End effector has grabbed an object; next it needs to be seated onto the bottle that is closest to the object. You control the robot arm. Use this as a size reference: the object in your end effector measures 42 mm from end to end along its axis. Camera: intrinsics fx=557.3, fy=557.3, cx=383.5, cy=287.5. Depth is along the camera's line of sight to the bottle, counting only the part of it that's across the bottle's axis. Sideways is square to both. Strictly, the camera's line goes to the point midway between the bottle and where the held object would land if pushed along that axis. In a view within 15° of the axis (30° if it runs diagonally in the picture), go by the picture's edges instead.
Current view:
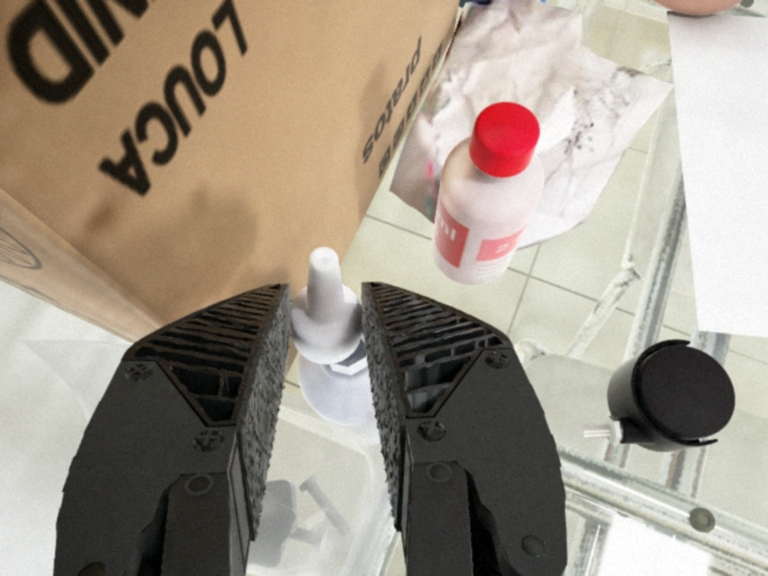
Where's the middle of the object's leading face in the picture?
[326, 332]

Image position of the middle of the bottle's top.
[345, 341]

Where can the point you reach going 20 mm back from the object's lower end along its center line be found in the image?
[325, 301]

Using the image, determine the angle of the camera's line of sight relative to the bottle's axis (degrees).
16°

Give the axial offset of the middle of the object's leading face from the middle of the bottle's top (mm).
5 mm

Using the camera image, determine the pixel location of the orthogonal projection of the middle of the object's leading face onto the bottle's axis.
[343, 337]

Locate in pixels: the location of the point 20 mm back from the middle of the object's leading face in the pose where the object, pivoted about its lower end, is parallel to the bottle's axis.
[317, 309]

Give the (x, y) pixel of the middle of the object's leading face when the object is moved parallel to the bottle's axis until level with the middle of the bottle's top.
[328, 337]

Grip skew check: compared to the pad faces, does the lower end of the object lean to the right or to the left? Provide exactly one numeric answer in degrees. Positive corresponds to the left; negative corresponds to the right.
0

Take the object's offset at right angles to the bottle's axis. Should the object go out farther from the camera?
No

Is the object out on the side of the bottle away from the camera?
Yes

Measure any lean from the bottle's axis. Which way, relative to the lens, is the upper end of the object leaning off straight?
Away from the lens

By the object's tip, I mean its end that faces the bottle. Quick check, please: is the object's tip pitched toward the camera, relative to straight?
Yes
